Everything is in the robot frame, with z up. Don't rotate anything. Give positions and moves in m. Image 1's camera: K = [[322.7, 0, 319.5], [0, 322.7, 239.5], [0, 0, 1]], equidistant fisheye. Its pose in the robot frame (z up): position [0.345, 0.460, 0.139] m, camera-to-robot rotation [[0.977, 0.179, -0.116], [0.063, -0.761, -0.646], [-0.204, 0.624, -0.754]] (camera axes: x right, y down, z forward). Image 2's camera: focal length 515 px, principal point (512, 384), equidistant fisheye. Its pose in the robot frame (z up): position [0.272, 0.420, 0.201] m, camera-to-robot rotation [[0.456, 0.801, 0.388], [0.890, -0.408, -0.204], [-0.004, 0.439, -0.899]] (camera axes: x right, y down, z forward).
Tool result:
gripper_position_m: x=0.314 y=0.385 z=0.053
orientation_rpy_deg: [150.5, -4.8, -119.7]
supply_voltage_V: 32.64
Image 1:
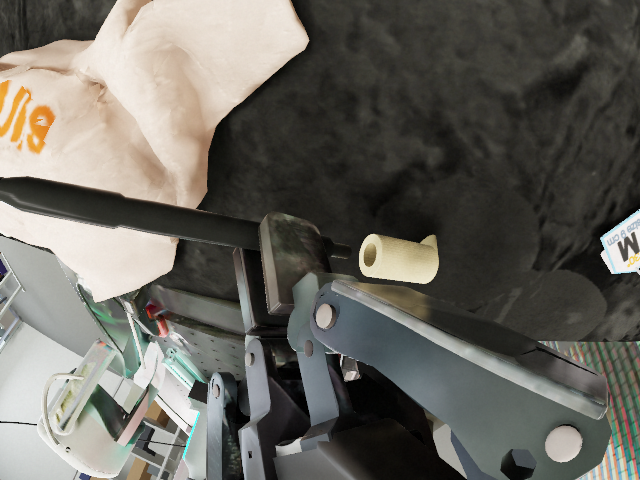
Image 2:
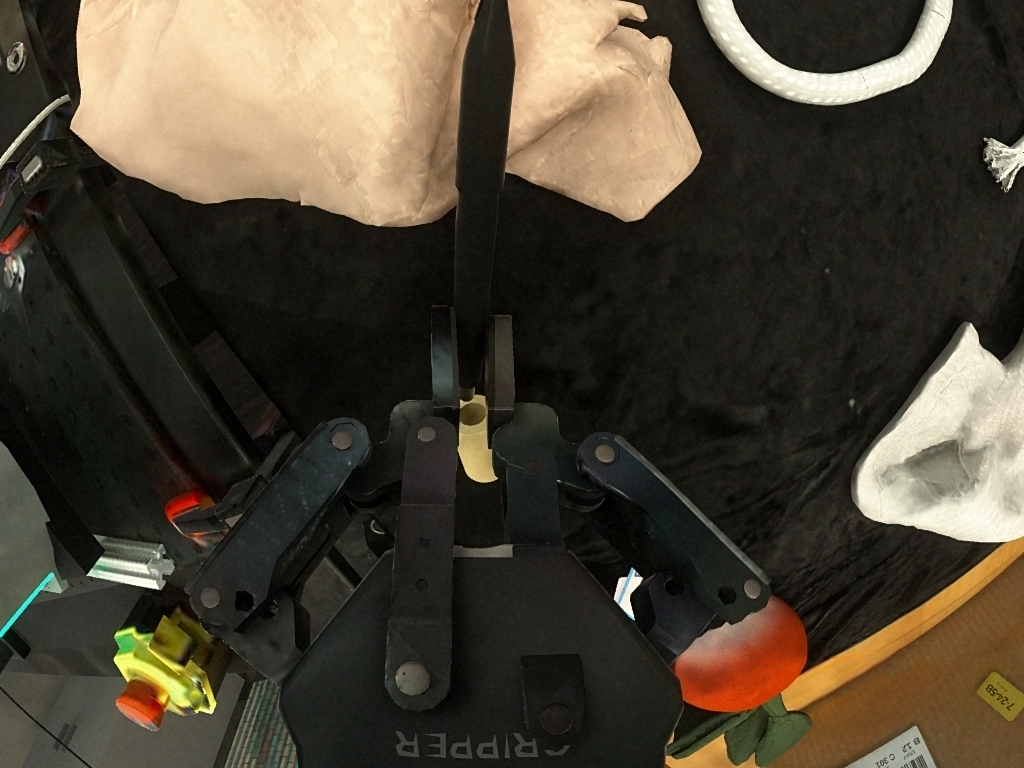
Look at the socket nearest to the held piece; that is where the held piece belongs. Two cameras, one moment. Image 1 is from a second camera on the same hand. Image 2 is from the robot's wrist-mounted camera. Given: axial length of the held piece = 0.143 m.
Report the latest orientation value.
[150.5, -4.8, -119.7]
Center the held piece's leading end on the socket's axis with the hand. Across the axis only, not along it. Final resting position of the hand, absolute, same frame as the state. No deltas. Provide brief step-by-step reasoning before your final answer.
Now at x=0.314 y=0.385 z=0.053
Move by x=0.000 y=0.000 z=-0.001
x: 0.314 + 0.000 = 0.314
y: 0.385 + 0.000 = 0.385
z: 0.053 - 0.001 = 0.052
=> x=0.314 y=0.385 z=0.052
